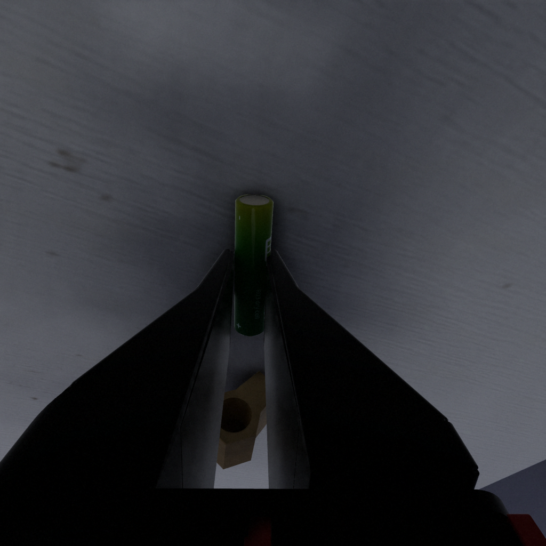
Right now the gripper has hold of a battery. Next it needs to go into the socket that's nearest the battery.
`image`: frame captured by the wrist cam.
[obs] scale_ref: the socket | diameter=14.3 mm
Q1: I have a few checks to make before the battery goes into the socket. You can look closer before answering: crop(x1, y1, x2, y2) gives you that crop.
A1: crop(60, 160, 370, 470)
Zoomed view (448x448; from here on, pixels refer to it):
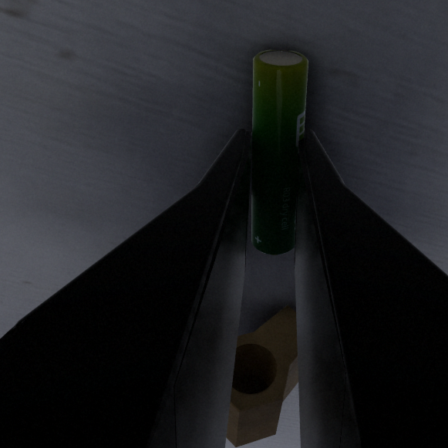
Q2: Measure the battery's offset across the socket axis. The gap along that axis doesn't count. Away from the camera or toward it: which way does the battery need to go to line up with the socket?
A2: toward
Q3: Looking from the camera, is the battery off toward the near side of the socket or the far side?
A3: Far side
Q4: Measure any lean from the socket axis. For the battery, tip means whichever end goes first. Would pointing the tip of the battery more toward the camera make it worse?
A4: Yes
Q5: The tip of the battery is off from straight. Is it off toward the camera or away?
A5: toward
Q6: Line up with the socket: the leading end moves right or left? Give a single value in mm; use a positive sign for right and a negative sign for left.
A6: -2.0
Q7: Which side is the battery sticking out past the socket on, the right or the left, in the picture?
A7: right
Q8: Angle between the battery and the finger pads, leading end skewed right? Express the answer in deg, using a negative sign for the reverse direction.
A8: +0.1
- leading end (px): (274, 245)
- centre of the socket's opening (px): (250, 367)
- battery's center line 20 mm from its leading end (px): (276, 169)
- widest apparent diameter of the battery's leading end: 44 px
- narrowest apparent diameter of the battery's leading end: 28 px
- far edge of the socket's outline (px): (253, 343)
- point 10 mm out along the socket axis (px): (252, 349)
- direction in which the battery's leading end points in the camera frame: [-0.06, 0.86, 0.51]
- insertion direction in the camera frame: [-0.12, 0.72, 0.68]
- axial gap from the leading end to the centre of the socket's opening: 45.4 mm
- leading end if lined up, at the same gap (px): (262, 268)
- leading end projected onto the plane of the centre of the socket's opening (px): (260, 346)
